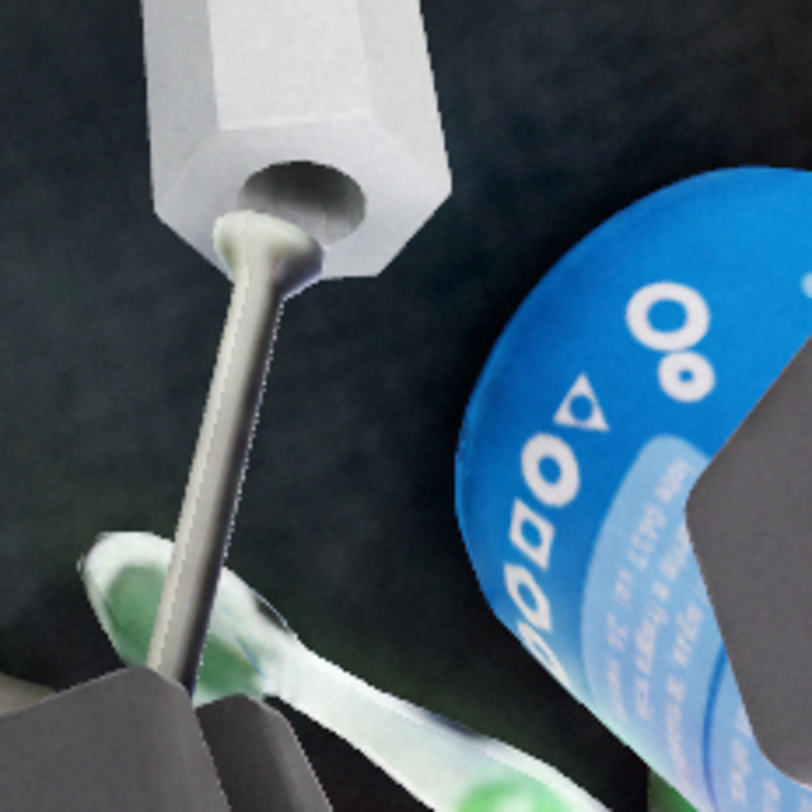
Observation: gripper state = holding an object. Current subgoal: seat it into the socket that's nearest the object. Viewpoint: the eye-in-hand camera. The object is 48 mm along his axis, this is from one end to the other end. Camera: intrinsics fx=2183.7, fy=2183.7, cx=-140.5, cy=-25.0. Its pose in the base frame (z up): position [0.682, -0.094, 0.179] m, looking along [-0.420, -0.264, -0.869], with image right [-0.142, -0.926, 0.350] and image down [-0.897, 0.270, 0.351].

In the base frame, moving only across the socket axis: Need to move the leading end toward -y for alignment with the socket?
Yes

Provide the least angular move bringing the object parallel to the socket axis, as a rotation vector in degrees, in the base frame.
[18, 17, -1]

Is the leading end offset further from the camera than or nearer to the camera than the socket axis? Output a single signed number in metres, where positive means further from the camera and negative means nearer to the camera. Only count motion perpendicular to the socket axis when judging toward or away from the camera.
0.0001

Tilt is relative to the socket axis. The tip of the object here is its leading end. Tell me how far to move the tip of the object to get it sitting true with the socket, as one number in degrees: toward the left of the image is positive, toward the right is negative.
20°

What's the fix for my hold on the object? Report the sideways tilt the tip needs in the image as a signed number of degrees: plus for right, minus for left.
-20°

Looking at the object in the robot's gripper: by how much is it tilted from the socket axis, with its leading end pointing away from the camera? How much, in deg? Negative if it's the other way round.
-16

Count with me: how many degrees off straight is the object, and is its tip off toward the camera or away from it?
16 degrees, toward the camera.

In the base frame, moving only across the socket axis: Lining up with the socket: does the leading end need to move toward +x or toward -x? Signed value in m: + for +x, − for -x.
0.0001

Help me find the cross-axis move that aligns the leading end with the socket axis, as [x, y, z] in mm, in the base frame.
[0.1, -1.9, 1.0]

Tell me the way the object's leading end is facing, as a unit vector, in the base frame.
[0.56, -0.63, -0.54]

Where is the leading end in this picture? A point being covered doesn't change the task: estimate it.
[272, 236]

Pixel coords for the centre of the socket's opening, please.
[301, 204]

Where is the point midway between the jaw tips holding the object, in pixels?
[128, 711]

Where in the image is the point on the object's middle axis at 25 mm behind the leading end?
[171, 611]

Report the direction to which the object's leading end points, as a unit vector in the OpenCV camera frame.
[0.32, -0.86, 0.40]

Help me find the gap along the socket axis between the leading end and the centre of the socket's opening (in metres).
0.0024 m

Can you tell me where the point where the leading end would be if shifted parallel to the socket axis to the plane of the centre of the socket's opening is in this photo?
[269, 208]

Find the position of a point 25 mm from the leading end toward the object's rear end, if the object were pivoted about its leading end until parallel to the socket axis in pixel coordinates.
[308, 585]
